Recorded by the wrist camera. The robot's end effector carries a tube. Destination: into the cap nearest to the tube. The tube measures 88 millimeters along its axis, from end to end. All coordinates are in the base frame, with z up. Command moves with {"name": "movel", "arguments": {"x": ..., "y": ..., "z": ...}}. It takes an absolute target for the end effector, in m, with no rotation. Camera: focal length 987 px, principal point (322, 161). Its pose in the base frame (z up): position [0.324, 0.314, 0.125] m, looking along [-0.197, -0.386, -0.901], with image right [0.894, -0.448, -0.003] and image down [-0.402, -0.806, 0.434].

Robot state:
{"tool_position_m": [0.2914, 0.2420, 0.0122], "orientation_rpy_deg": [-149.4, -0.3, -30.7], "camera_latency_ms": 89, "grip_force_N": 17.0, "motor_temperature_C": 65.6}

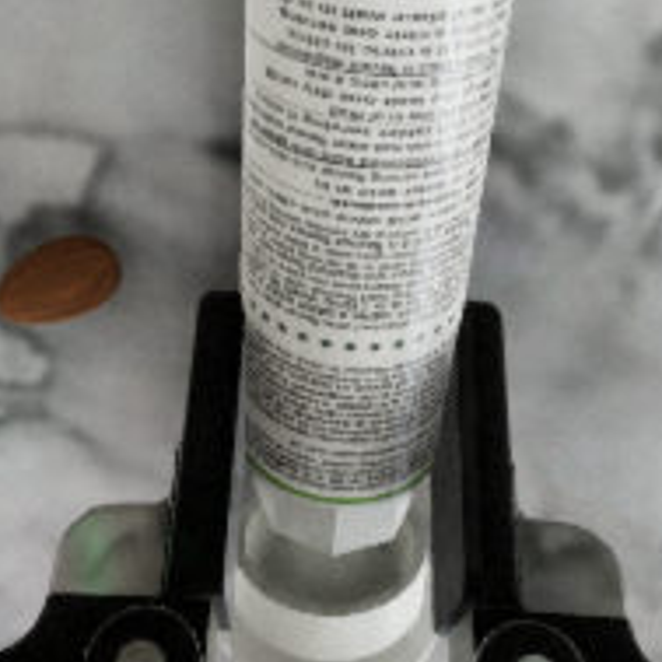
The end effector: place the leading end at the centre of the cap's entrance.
{"name": "movel", "arguments": {"x": 0.2877, "y": 0.2359, "z": 0.0147}}

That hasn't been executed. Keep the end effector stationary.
{"name": "movel", "arguments": {"x": 0.2914, "y": 0.2420, "z": 0.0122}}

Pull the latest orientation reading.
[-149.4, -0.3, -30.7]
